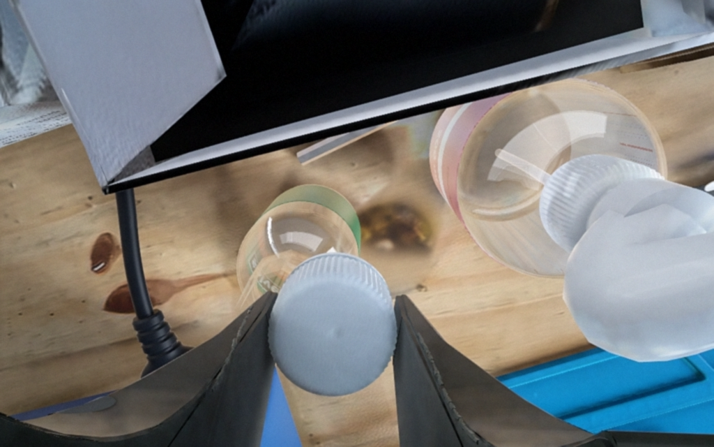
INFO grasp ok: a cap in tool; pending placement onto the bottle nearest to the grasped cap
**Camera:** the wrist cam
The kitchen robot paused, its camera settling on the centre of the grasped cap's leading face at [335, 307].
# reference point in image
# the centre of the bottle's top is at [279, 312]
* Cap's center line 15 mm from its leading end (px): [333, 326]
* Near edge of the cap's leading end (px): [349, 253]
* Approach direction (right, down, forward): [0.01, -0.24, 0.97]
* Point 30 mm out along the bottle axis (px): [260, 362]
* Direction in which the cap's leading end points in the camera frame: [-0.01, -0.16, 0.99]
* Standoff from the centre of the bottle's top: 6.8 mm
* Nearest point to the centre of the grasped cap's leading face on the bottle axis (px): [275, 322]
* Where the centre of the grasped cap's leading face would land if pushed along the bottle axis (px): [336, 298]

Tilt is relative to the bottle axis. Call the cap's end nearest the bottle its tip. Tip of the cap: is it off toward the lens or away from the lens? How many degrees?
Away from the lens, 5°

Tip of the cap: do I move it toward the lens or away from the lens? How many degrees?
Toward the lens, 5°

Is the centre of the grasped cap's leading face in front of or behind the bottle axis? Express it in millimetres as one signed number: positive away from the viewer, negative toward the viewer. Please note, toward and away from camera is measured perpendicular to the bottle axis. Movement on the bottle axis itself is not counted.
-8.8

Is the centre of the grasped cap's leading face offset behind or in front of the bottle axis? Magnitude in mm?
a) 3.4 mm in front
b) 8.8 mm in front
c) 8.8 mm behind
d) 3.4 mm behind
b

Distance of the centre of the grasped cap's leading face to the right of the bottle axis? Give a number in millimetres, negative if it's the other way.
15.1
